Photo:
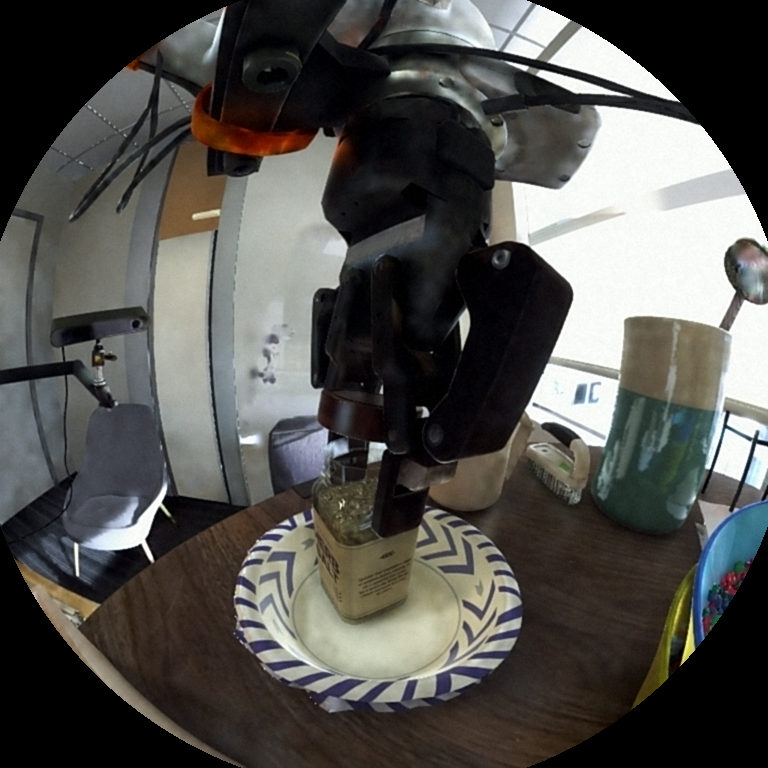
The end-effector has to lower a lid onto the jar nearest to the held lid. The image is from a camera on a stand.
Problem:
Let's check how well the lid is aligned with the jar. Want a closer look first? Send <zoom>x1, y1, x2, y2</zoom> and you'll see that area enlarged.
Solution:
<zoom>230, 360, 400, 530</zoom>
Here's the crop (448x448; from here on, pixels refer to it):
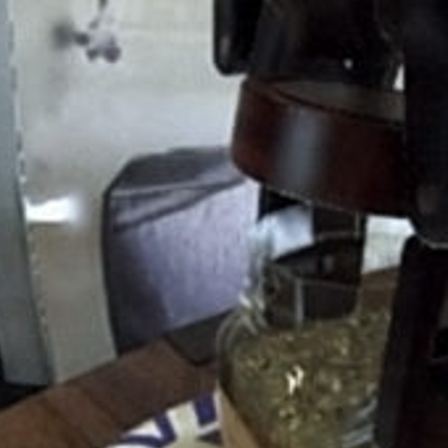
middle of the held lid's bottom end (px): (362, 175)
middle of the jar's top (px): (358, 237)
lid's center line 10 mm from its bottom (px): (373, 115)
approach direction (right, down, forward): [-0.03, 0.98, 0.19]
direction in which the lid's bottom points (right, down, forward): [-0.18, 0.98, 0.09]
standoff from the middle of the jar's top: 11.8 mm
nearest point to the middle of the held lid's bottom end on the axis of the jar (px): (359, 171)
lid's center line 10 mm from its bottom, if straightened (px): (363, 115)
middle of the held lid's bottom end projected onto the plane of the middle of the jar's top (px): (361, 242)
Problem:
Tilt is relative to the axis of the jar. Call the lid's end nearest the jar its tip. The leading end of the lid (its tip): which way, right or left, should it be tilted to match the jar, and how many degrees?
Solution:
Right, 9°
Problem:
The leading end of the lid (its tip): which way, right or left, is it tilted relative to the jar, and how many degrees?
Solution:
Left, 9°
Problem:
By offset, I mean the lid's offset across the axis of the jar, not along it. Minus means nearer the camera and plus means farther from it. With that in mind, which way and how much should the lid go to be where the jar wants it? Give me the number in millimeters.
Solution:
+1.8 mm
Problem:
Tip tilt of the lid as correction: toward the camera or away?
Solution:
As correction, the tip should be tilted 5° away from the camera.
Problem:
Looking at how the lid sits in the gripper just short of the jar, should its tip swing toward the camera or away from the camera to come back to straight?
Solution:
Its tip should swing 5° away from the camera.
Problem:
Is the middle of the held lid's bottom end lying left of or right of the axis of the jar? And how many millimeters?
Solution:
right, 0.5 mm
